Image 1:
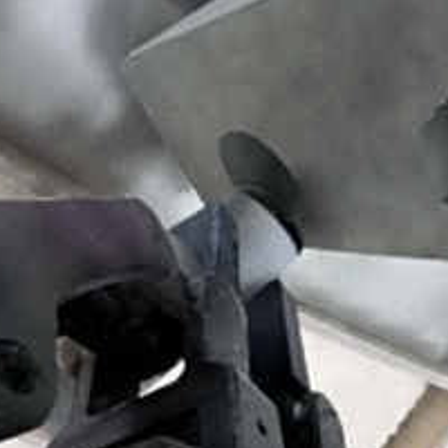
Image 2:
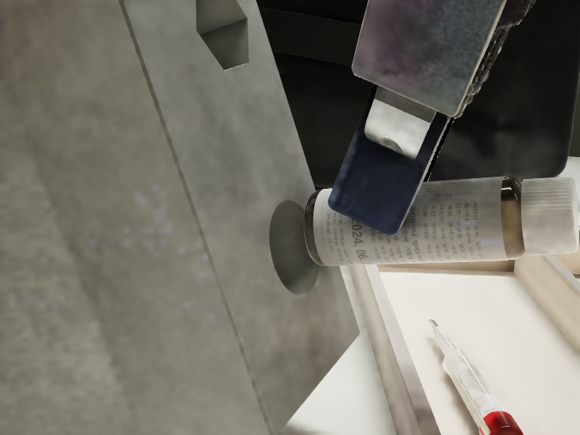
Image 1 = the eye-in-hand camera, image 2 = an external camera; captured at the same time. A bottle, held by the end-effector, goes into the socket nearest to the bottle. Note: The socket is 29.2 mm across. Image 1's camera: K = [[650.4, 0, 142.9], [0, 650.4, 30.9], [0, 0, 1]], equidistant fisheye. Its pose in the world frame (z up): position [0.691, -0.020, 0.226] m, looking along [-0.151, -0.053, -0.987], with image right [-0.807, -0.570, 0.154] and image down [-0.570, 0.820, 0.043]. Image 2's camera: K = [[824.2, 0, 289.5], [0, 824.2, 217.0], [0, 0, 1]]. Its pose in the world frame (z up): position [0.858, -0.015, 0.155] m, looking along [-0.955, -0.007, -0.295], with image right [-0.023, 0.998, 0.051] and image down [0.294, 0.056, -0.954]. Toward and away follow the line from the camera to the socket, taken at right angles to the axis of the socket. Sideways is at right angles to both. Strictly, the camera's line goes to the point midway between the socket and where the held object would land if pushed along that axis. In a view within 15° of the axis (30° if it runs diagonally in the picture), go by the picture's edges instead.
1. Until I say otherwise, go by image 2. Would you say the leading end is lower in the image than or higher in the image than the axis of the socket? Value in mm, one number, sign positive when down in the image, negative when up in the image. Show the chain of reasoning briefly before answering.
Leading end at (315, 228), socket at (295, 247)
Gap along the axis ≈ 3.3 mm
Pushed straight in, it lands at (306, 229)
Its miss has a component of 15.6 px up in the image
Scale that way ≈ 3.24 px/mm
Offset = 15.6 / 3.24 = 4.8 mm
So: -4.8
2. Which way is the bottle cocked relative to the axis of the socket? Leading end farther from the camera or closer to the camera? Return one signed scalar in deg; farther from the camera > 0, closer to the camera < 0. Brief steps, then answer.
If it were straight, the bottle would be seen about 62° from end-on
It's seen about 69° from end-on
Its tail end leans 69 - 62 = 7° farther from the camera, so its leading end points closer to the camera
So: -7
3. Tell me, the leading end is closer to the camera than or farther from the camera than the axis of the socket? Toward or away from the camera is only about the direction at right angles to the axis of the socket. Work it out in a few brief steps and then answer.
Image 2: leading end at (315, 228), socket at (295, 247)
Image 1: leading end at (274, 216), socket at (259, 178)
Let g be the gap along the axis, d the offset away from image 2's camera, and s the offset downward in image 2
s ≈ -4.8 mm
In image 2 it looks 7.3 mm out along the axis: 0.87 g + 0.5 d + 0.01 s = 7.3
In image 1 it looks 10.0 mm across the axis (down is positive): 0.81 d - 0.59 s = 10.0
Solving: g = 3.4 mm, d = 8.8 mm
So: Farther
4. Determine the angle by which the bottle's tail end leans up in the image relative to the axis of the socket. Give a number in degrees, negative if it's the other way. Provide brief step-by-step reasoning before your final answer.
Leading end at (315, 228)
50 mm back along its center line: (477, 219)
If it were straight, that would be at (469, 199)
The difference has a component of 21.0 px down in the image
At about 3.52 px/mm, that's 21.0 / 3.52 = 6.0 mm
Its tail end leans asin(6.0 / 50) = 7° that way, so its leading end points up in the image
So: -7
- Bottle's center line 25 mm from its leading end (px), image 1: (201, 282)
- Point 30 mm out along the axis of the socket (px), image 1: (173, 249)
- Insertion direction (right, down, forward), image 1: [0.76, -0.47, 0.45]
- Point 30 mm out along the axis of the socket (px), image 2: (385, 232)
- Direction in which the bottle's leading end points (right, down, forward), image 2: [-0.92, 0.05, 0.39]
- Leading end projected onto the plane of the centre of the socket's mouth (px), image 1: (282, 208)
